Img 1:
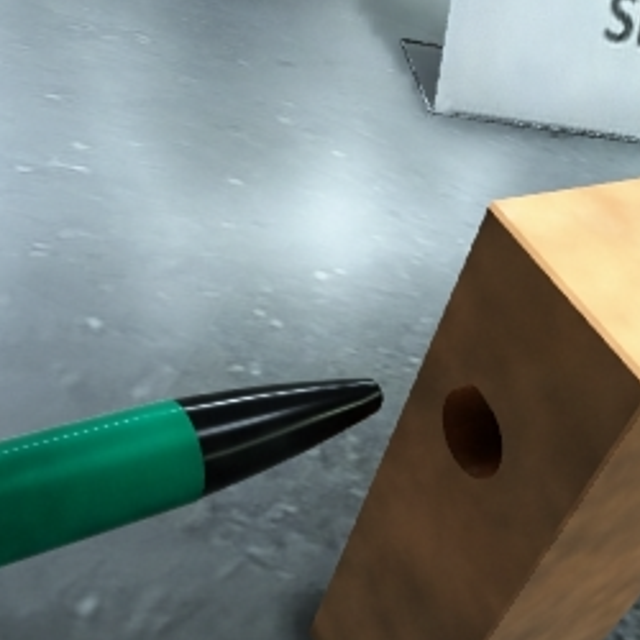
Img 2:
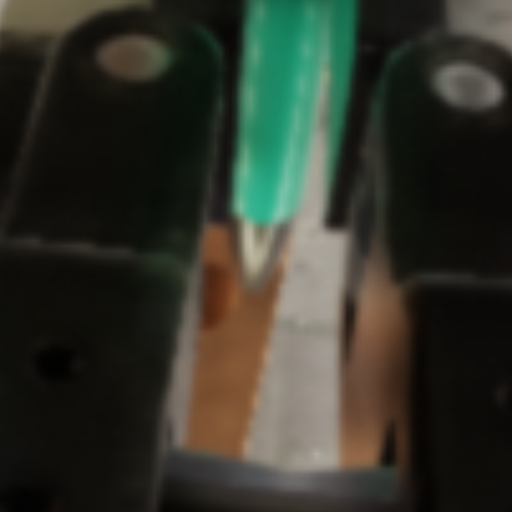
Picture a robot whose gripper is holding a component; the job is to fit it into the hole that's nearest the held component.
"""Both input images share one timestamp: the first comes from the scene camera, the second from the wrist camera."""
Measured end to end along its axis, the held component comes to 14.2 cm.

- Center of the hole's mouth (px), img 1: x=471, y=430
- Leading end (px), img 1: x=375, y=394
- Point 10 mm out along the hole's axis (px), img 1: x=398, y=455
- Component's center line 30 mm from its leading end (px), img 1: x=95, y=475
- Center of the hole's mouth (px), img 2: x=199, y=295
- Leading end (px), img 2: x=251, y=282
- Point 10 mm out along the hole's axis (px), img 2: x=204, y=256
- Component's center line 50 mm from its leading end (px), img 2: x=282, y=42
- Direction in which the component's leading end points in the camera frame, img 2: [-0.08, 0.71, 0.70]
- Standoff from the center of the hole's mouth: 9.6 mm
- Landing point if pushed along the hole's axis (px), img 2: x=244, y=319
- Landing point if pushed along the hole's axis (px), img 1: x=445, y=373

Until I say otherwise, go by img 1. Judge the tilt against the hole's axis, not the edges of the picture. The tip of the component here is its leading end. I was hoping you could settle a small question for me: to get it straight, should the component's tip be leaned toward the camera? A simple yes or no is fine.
Yes
